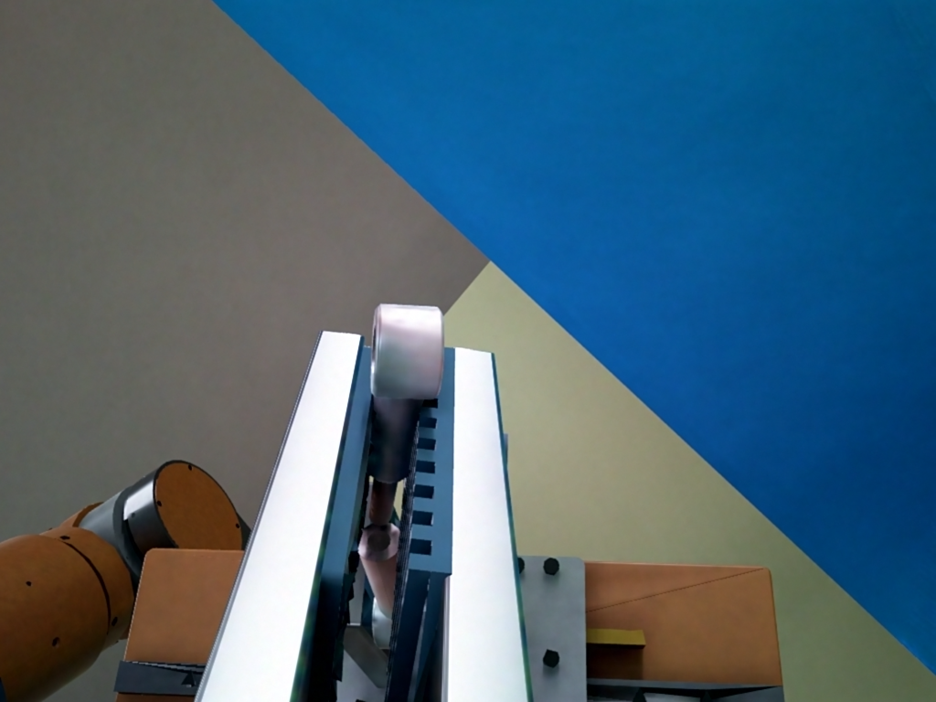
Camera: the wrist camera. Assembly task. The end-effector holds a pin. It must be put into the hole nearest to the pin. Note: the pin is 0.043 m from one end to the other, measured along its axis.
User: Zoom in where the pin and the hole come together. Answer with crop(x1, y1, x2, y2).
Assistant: crop(300, 420, 490, 610)
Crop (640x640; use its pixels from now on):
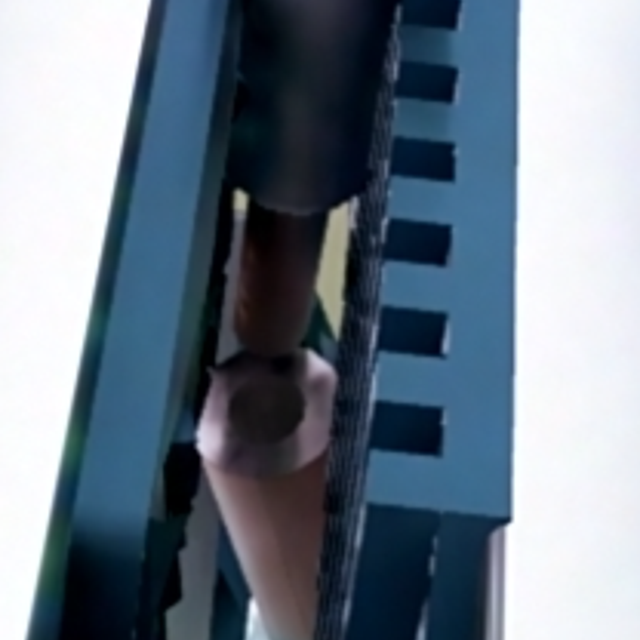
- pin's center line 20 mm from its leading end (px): (310, 68)
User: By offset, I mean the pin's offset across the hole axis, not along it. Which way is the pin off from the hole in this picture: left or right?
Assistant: right
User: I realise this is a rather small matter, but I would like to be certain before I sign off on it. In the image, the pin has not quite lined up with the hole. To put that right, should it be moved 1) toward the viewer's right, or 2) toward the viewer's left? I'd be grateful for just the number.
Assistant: 2
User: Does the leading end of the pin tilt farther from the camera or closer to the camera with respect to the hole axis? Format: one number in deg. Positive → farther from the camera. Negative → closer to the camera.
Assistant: 4
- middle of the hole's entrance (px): (266, 411)
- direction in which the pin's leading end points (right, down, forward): [-0.15, 0.62, 0.77]
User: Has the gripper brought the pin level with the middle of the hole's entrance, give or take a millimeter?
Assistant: yes
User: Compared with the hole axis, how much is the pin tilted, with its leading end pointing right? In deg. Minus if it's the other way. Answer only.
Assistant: -10
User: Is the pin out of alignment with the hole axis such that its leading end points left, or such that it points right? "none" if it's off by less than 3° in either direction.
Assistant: left
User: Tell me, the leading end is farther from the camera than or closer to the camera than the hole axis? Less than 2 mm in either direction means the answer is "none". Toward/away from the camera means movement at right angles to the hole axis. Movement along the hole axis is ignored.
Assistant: farther
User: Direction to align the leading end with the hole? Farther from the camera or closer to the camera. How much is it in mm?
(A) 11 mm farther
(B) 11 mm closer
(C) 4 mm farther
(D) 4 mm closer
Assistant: D
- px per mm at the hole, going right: 24.3
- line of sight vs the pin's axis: 29°
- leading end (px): (269, 326)
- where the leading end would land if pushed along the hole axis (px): (271, 333)
